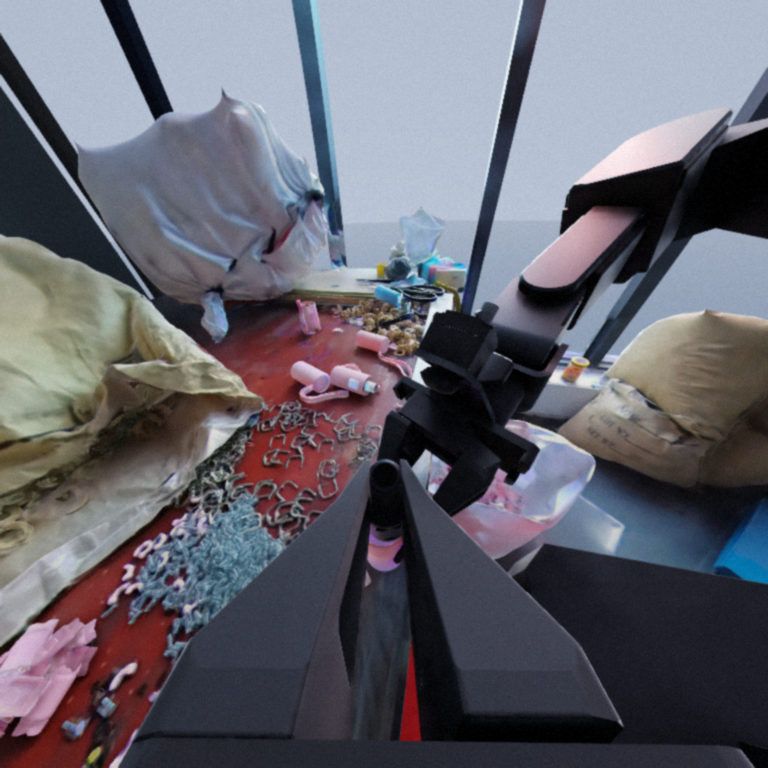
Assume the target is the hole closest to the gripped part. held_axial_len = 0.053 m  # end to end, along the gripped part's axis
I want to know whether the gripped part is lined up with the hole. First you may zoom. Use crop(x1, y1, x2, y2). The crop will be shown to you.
crop(320, 430, 460, 570)
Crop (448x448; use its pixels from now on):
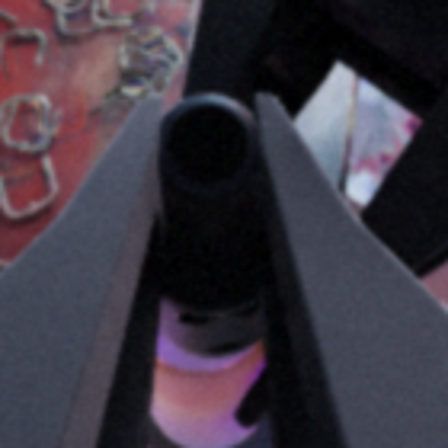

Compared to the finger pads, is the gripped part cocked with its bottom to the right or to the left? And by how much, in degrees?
0°

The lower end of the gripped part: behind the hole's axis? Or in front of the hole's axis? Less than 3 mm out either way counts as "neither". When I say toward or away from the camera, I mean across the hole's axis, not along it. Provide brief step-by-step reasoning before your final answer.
Bottom at (213, 269), hole at (200, 282)
Gap along the axis ≈ 8.4 mm
Pushed straight in, it lands at (213, 285)
Its miss has a component of 4.6 px toward the viewer
Scale that way ≈ 5.85 px/mm
Offset = 4.6 / 5.85 = 0.8 mm
Final answer: neither

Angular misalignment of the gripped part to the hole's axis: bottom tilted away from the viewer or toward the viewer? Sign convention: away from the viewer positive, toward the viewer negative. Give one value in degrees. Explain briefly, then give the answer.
If it were straight, the gripped part would be seen about 19° from end-on
It's seen about 16° from end-on
Its back end leans 19 - 16 = 3° toward the viewer, so its bottom points away from the viewer
Final answer: 3
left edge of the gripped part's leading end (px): (137, 275)
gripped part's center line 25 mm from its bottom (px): (210, 219)
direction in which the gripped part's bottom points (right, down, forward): [0.02, 0.72, 0.70]
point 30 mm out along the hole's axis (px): (194, 214)
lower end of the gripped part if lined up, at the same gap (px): (199, 265)
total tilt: 4°
